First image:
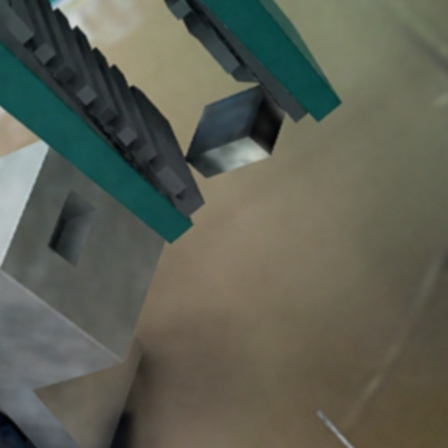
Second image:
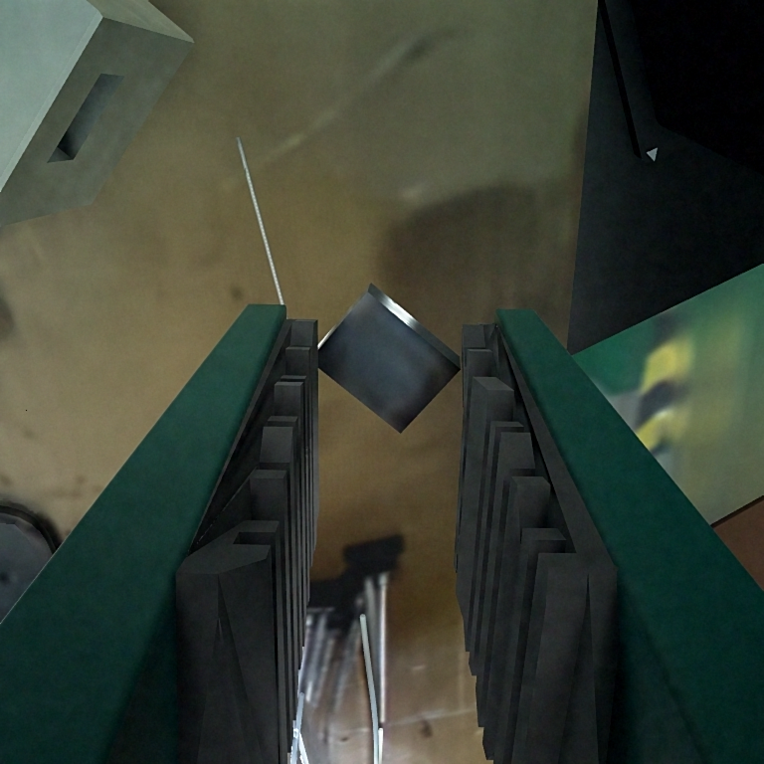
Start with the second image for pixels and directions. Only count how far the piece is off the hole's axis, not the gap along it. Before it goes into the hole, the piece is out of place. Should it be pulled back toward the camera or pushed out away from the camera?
Pushed out

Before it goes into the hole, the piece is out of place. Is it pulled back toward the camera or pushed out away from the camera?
Pulled back
